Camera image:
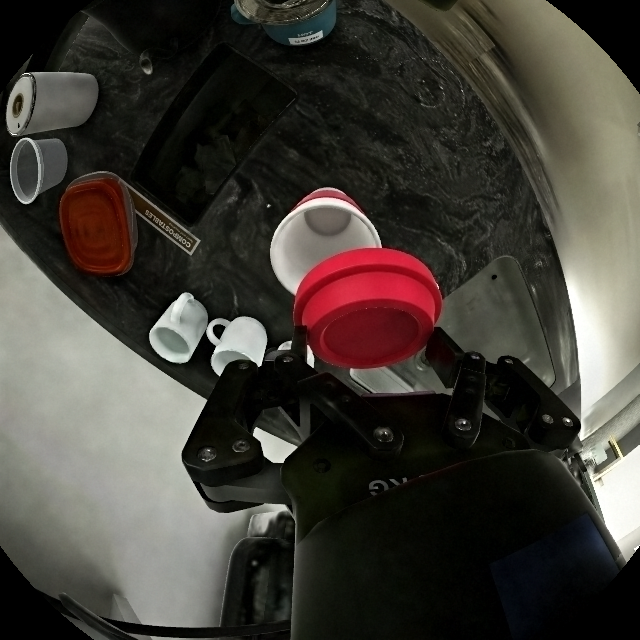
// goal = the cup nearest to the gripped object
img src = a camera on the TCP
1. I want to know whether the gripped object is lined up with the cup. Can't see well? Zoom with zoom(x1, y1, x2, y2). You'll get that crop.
zoom(240, 180, 500, 440)
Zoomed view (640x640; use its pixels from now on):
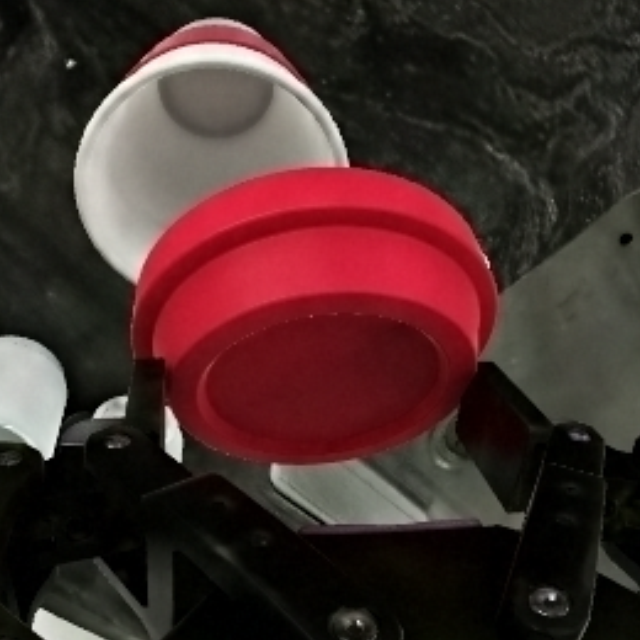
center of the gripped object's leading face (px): (312, 303)
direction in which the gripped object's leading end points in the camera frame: [0.00, -0.80, 0.60]
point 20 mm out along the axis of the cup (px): (210, 218)
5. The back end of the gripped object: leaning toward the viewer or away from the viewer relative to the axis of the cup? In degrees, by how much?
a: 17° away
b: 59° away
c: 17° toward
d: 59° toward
a
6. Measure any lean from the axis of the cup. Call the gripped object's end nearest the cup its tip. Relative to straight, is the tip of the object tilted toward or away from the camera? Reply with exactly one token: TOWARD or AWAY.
TOWARD
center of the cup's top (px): (211, 192)
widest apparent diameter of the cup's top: 276 px
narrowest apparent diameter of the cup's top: 251 px
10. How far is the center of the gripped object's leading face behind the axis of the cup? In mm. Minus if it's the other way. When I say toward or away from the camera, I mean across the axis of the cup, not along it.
+14.9
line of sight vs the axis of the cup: 23°
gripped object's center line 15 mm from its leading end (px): (318, 348)
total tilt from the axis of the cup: 17°
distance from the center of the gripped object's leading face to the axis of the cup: 30.2 mm
